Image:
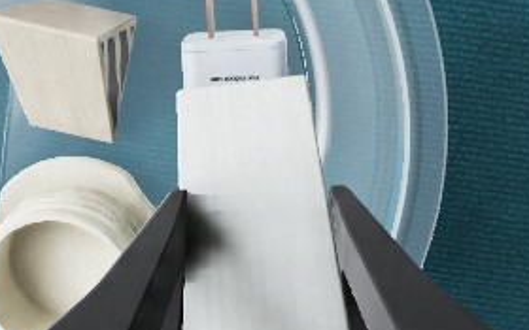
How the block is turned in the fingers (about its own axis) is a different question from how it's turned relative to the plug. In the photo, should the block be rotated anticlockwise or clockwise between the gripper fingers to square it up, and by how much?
It should be rotated 5° clockwise between the fingers.
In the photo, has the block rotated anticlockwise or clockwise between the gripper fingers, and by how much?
It has rotated 5° anticlockwise between the fingers.
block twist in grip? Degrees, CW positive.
-5°
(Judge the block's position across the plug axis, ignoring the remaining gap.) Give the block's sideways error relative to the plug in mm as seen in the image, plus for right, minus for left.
+4.6 mm
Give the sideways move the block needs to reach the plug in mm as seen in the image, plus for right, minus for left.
-4.6 mm
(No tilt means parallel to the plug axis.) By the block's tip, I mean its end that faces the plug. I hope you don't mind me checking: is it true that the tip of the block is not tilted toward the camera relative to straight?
No
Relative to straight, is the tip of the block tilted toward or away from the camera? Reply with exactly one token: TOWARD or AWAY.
TOWARD
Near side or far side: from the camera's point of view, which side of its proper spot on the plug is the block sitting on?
Far side
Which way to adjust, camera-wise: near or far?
Near.
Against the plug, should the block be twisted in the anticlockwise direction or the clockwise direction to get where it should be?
clockwise
